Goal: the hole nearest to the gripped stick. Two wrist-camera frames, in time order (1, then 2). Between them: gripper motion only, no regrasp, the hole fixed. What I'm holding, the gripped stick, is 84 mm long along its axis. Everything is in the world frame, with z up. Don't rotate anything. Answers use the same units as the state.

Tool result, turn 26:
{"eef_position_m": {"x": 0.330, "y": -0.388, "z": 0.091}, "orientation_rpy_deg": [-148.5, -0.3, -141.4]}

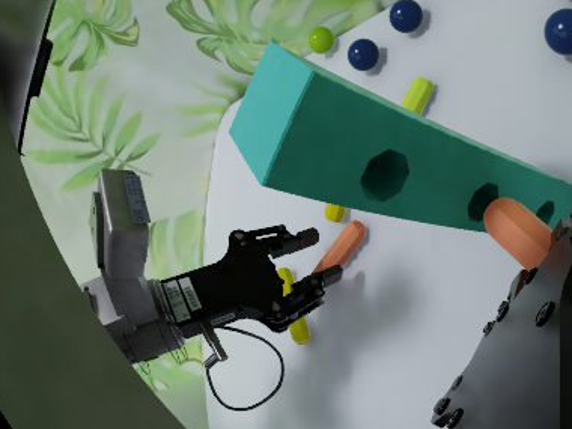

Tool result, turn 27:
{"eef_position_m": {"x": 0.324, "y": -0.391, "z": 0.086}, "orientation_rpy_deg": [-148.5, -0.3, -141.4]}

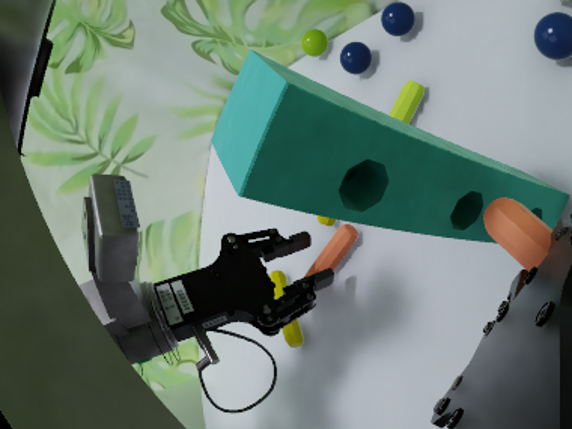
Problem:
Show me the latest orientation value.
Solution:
[-148.5, -0.3, -141.4]

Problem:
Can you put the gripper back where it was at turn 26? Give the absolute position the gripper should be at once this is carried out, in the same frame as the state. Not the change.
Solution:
{"x": 0.330, "y": -0.388, "z": 0.091}
